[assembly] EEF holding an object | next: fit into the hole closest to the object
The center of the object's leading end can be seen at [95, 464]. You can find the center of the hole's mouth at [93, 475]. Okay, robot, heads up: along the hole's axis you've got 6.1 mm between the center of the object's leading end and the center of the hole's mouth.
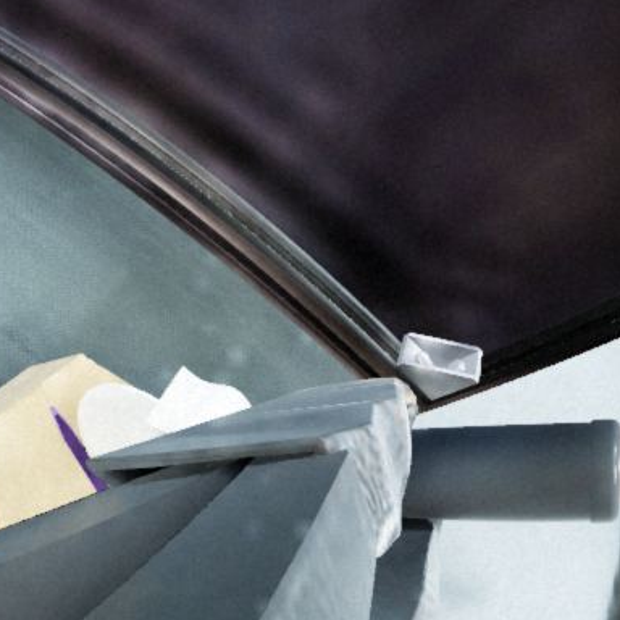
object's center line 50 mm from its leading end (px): [263, 477]
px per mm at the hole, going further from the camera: 3.3
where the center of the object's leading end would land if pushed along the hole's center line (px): [81, 464]
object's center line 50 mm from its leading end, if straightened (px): [265, 470]
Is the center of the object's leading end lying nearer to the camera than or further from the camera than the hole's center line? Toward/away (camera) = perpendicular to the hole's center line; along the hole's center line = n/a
nearer
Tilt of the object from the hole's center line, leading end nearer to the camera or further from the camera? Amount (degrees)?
further, 1 deg
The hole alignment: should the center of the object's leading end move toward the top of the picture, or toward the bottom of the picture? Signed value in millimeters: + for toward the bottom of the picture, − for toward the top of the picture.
2.6
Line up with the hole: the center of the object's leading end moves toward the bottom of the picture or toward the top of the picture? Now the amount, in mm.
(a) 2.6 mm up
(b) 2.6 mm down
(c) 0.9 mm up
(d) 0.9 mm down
b
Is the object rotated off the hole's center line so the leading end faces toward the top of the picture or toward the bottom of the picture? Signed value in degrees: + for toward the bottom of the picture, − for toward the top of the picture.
-1
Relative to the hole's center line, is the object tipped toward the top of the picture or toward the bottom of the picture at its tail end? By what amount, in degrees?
down, 1 deg
